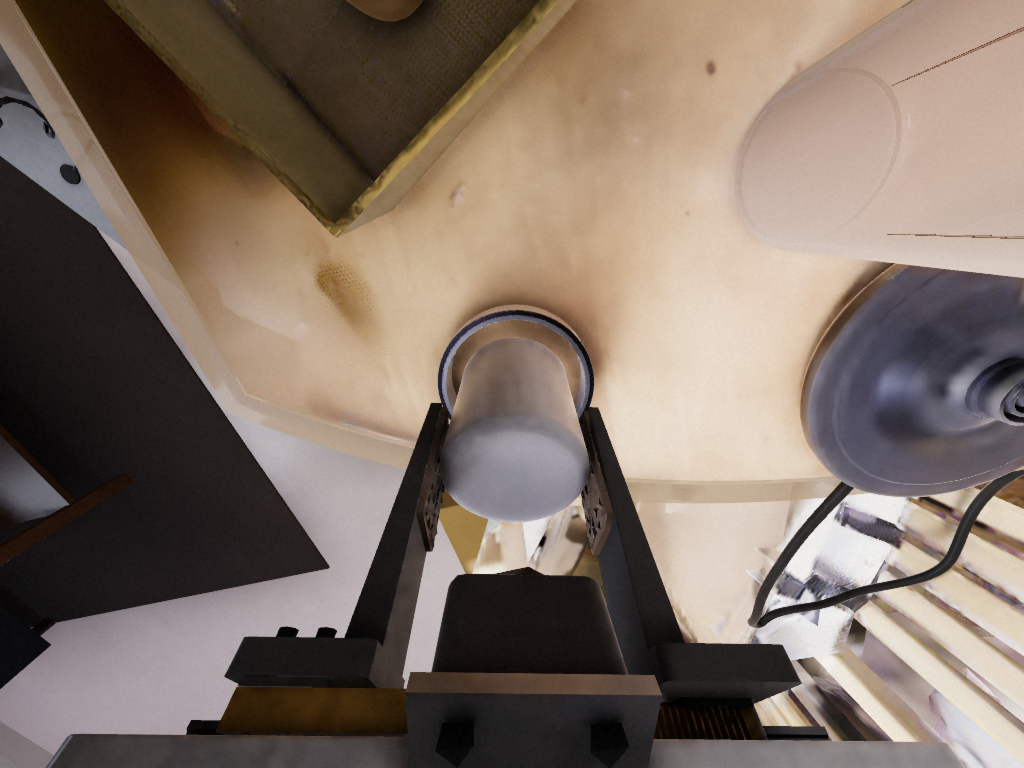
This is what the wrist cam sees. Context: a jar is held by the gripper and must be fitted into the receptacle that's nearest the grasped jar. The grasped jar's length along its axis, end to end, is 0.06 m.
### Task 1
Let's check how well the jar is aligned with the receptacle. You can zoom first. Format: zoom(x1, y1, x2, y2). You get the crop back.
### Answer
zoom(360, 190, 680, 510)
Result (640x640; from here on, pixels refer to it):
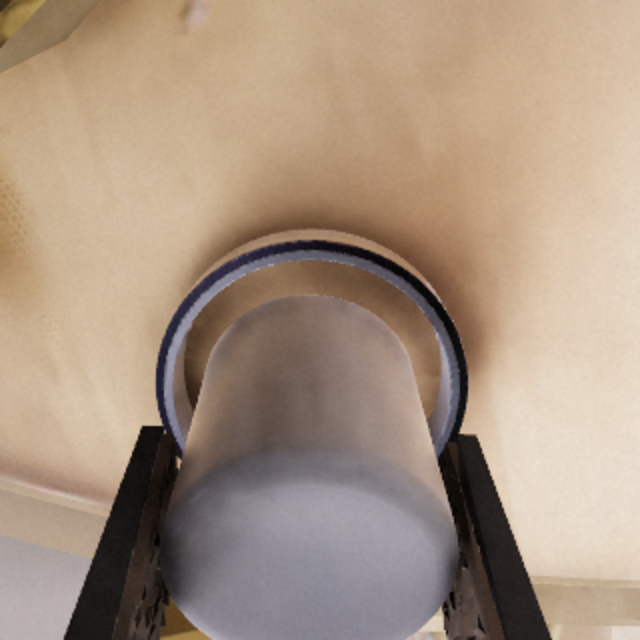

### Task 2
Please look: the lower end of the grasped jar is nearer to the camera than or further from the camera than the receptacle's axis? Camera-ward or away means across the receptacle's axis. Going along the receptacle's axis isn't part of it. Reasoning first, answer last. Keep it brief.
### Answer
Leading end at (309,386), receptacle at (310,397)
Gap along the axis ≈ 7.3 mm
Pushed straight in, it lands at (309,375)
Its miss has a component of 21.9 px nearer to the camera
Scale that way ≈ 3.64 px/mm
Offset = 21.9 / 3.64 = 6.0 mm
Answer: Nearer

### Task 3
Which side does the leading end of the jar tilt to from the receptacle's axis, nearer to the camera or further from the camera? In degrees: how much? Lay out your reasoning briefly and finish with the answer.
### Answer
Leading end at (309,386)
50 mm back along its center line: (308,537)
If it were straight, that would be at (303,498)
The difference has a component of 41.2 px further from the camera
At about 4.76 px/mm, that's 41.2 / 4.76 = 8.7 mm
Its rear end leans asin(8.7 / 50) = 10° that way, so its leading end points nearer to the camera
Answer: 10° nearer

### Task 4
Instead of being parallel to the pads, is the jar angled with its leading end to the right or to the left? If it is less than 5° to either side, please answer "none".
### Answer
none

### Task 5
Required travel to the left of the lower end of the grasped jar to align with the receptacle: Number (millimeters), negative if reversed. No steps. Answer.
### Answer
-0.6

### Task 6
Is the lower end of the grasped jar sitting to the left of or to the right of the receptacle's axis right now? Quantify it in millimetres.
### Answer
0.6 mm left

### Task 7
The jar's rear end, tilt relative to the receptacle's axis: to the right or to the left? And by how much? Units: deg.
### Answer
1° right

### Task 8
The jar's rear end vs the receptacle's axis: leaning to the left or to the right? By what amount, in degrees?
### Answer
1° right

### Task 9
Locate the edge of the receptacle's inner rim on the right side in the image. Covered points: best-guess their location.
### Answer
(449,403)

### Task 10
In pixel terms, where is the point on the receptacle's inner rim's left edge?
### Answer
(172,390)

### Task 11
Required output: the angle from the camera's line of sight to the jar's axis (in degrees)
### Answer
33

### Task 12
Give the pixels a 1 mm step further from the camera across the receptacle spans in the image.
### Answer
3.6

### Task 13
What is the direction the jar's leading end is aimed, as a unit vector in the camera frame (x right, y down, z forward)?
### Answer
[0.01, -0.55, 0.84]
